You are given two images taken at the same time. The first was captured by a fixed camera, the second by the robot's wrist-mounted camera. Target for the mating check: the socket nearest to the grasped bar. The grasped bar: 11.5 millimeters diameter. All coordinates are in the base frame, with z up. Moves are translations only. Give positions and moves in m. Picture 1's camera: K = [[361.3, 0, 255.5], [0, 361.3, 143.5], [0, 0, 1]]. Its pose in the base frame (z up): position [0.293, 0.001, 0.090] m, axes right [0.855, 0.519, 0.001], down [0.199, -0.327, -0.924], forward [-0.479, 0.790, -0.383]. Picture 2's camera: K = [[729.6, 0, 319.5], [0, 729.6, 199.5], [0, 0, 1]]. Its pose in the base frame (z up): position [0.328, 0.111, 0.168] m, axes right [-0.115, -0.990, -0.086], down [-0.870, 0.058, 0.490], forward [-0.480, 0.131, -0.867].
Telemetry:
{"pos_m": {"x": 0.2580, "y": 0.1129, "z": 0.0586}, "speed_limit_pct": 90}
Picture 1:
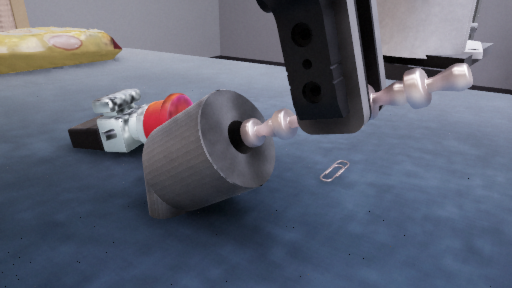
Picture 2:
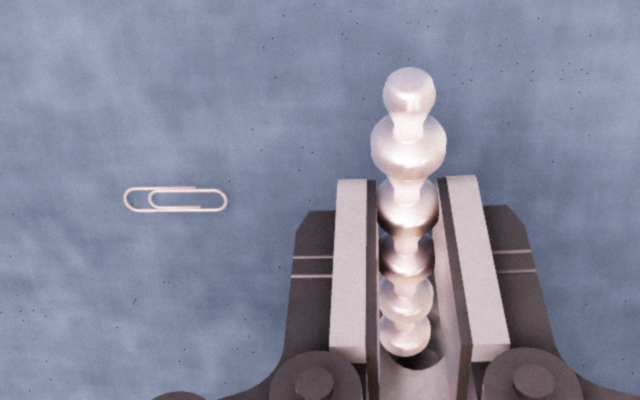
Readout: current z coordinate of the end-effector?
0.0586 m
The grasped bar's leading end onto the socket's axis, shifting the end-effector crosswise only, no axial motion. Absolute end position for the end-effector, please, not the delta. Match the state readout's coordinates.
{"x": 0.2578, "y": 0.1102, "z": 0.0589}
